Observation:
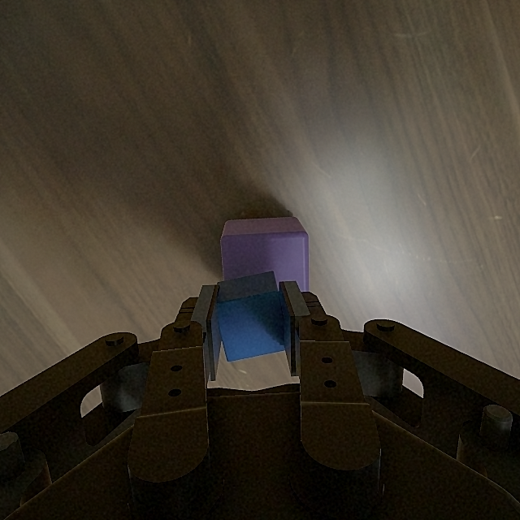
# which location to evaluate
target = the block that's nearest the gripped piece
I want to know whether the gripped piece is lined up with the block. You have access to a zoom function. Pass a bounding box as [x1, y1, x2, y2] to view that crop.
[170, 180, 380, 390]
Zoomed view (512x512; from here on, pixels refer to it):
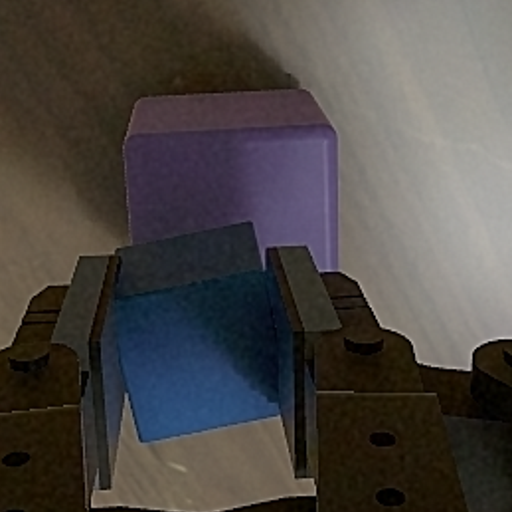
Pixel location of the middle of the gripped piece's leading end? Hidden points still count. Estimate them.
(197, 297)
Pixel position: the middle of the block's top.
(235, 235)
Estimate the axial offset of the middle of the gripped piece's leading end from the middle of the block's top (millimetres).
17.2
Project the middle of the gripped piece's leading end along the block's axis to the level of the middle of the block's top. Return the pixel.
(196, 263)
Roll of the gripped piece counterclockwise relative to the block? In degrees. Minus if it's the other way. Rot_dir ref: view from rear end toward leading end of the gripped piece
8.7
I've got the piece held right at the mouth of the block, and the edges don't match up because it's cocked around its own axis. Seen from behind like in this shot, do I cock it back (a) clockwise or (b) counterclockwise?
a
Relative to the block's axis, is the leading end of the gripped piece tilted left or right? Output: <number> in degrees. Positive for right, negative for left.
-0.7
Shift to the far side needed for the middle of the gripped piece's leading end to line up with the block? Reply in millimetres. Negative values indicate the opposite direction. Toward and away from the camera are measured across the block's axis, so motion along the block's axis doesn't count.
-5.2
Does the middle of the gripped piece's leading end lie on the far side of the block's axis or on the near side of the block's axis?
Far side
